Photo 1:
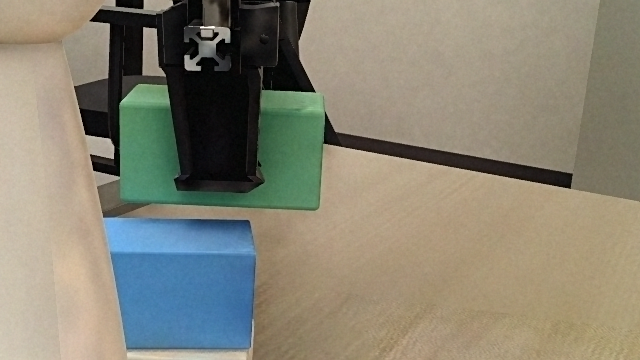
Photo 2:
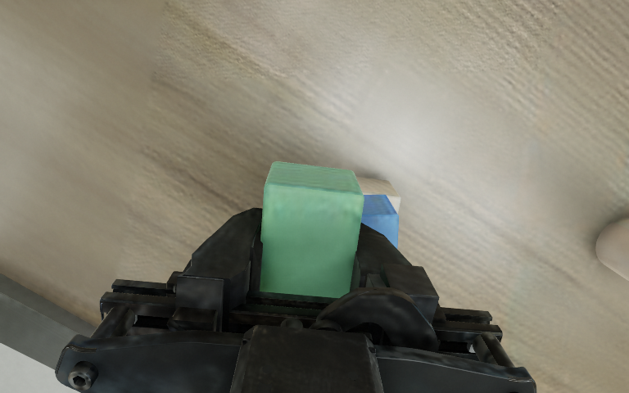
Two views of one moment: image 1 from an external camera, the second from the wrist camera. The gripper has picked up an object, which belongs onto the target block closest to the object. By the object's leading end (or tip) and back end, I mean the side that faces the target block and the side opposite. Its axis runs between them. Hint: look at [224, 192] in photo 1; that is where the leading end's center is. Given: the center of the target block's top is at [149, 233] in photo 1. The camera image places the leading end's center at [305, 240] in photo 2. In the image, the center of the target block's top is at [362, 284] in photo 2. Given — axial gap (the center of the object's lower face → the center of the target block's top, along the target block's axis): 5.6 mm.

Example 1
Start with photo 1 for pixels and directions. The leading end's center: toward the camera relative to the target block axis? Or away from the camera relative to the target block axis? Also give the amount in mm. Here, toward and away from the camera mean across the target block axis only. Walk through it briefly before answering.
Photo 1: leading end at [224, 192], target block at [149, 233]
Photo 2: leading end at [305, 240], target block at [362, 284]
Let g be the gap along the axis, d the offset away from photo 1's camera, and s the offset to the right in photo 1
s ≈ 21.2 mm
In photo 1 it looks 12.5 mm out along the axis: 0.94 g + 0.34 d - 0.02 s = 12.5
In photo 2 it looks -16.5 mm across the axis (right is positive): -0.97 d + 0.24 s = -16.5
Solving: g = 5.7 mm, d = 22.3 mm
Final answer: away, 22.3 mm

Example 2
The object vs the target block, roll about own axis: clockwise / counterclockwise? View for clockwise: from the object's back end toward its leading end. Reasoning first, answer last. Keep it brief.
Across its leading end, its midline runs from [128, 188] to [319, 197]
Matched to the target block, that would run from [126, 192] to [318, 193]
So it's rolled about 8° clockwise
Final answer: clockwise

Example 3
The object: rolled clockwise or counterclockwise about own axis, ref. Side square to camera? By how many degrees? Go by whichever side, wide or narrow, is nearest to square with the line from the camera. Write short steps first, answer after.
Across its leading end, its midline runs from [128, 188] to [319, 197]
Square to the camera, that would run from [127, 190] to [319, 195]
So it's rolled about 4° clockwise
Final answer: clockwise, 4°

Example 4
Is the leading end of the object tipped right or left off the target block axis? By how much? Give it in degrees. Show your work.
Leading end at [224, 192]
10 mm back along its center line: [225, 161]
If it were straight, that would be at [226, 161]
The difference has a component of 0.6 px left
At about 3.35 px/mm, that's 0.6 / 3.35 = 0.2 mm
Its back end leans asin(0.2 / 10) = 1° that way, so its leading end points right
Final answer: right, 1°
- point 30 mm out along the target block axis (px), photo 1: [151, 127]
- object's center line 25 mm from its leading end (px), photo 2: [305, 271]
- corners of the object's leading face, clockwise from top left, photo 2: [272, 160], [355, 168], [335, 311], [260, 305]
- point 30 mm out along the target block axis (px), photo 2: [372, 327]
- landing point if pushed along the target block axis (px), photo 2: [305, 234]
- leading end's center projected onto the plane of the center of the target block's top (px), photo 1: [223, 210]
